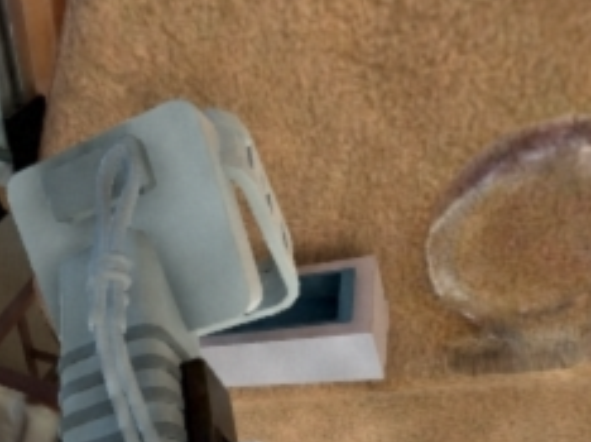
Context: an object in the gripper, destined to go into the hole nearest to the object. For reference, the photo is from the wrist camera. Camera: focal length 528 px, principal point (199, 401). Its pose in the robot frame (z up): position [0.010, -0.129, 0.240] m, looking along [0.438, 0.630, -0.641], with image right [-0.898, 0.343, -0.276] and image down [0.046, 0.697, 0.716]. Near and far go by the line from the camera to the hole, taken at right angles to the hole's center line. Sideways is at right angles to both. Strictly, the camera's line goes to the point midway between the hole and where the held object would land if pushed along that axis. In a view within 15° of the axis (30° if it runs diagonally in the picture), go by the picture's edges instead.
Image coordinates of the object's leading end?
(214, 307)
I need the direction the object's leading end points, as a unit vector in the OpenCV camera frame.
[0.40, 0.39, 0.83]
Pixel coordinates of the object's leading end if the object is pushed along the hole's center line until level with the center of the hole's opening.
(236, 341)
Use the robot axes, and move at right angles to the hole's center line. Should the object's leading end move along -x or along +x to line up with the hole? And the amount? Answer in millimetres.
-x, 7.4 mm
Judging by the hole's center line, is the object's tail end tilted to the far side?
no
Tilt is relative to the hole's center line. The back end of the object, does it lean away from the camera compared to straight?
No
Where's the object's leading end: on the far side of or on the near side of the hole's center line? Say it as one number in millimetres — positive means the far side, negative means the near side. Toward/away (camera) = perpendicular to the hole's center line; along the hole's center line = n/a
-12.8
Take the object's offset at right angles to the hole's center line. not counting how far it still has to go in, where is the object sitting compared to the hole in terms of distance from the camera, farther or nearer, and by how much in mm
nearer, 12.8 mm
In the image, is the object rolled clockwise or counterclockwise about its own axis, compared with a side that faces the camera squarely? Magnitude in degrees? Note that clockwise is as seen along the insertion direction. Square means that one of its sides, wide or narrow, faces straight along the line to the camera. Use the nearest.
clockwise, 23.5°
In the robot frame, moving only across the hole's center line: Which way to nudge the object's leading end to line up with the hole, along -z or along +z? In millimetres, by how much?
-z, 18.7 mm
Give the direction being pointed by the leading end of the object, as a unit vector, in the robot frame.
[0.02, 0.93, -0.36]
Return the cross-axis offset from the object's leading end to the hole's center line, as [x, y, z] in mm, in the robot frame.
[-7.4, -5.5, -18.7]
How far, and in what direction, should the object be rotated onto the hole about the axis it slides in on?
13.1 degrees clockwise
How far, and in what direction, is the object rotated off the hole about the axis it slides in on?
13.1 degrees counterclockwise
